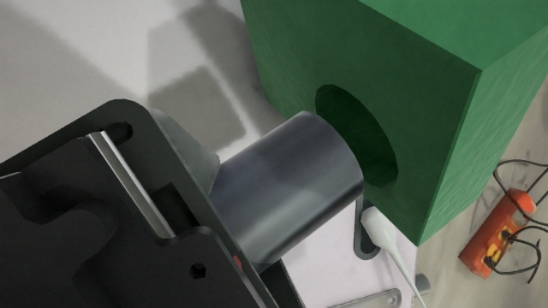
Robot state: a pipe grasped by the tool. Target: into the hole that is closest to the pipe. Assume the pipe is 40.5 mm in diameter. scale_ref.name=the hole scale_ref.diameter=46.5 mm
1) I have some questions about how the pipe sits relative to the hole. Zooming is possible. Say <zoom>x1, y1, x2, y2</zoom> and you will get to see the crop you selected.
<zoom>150, 0, 410, 260</zoom>
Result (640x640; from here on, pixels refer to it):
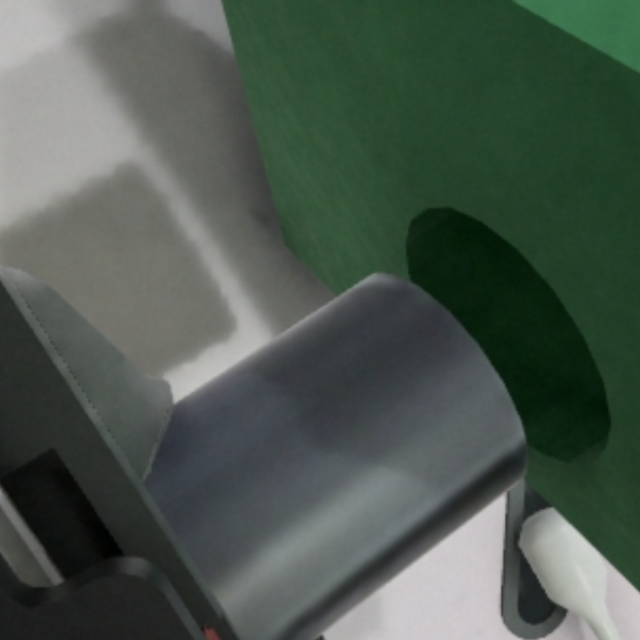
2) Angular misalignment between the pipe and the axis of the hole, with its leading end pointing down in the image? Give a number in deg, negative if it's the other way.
-0.8
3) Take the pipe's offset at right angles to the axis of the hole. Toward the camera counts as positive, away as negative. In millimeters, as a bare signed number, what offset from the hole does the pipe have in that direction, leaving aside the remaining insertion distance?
-7.5
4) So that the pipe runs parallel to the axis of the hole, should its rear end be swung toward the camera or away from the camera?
away
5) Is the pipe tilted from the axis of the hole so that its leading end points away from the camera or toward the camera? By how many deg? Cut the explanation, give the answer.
away, 2.5°
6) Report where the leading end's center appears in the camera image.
(437, 381)
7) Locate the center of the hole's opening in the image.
(498, 339)
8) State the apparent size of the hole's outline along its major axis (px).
302 px
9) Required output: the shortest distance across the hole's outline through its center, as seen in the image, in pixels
125 px
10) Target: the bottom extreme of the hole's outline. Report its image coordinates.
(587, 464)
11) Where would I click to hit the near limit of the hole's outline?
(559, 297)
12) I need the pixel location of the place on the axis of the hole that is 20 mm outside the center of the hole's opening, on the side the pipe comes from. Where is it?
(397, 409)
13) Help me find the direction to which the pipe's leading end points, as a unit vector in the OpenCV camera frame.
[0.80, -0.54, 0.26]
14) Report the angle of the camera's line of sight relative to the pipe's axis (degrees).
68.1°
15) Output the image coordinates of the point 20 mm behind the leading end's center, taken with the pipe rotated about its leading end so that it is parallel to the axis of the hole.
(338, 450)
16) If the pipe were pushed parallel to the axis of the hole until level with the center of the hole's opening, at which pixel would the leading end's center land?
(483, 350)
